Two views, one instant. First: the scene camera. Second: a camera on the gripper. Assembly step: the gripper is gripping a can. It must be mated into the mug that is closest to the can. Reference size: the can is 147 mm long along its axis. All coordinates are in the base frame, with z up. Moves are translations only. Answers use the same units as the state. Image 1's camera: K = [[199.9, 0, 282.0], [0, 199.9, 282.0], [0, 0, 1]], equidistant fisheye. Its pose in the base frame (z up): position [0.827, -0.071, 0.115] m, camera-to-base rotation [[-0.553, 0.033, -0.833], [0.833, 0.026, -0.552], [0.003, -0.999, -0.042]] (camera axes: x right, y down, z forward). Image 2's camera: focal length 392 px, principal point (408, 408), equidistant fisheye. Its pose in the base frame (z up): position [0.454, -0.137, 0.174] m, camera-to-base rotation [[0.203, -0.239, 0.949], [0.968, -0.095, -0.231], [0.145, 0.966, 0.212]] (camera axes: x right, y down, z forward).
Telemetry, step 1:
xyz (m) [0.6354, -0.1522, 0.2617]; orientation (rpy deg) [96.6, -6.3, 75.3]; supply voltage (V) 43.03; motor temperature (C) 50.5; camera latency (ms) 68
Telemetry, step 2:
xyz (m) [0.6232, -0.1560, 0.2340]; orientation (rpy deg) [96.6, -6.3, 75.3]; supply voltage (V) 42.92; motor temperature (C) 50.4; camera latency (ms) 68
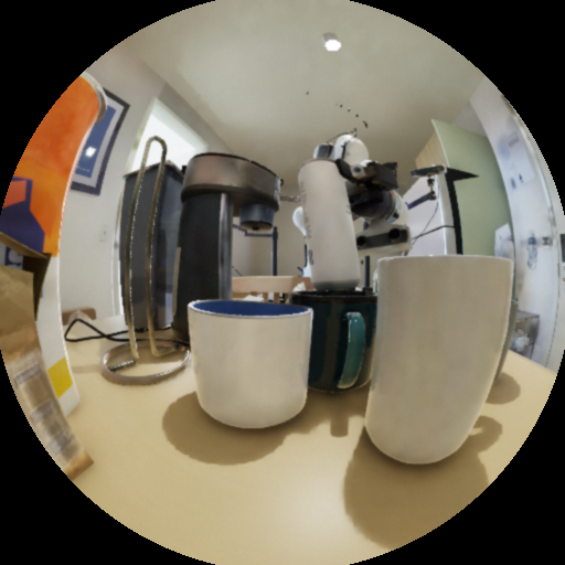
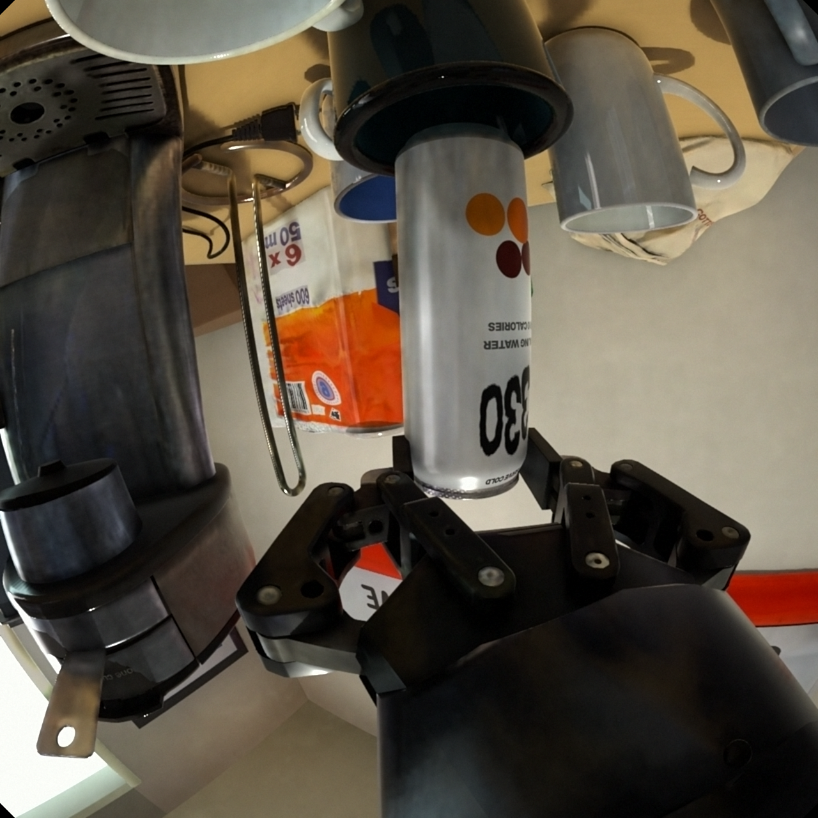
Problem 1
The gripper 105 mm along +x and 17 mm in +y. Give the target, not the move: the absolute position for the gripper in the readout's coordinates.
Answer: [0.7282, -0.1390, 0.2340]
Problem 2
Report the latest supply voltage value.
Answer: 42.92 V
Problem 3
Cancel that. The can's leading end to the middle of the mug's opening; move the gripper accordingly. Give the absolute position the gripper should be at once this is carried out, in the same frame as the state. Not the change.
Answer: [0.6234, -0.1567, 0.2294]
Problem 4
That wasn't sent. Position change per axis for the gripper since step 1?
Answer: [-0.0122, -0.0038, -0.0277]
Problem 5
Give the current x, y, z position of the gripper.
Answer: [0.6232, -0.1560, 0.2340]
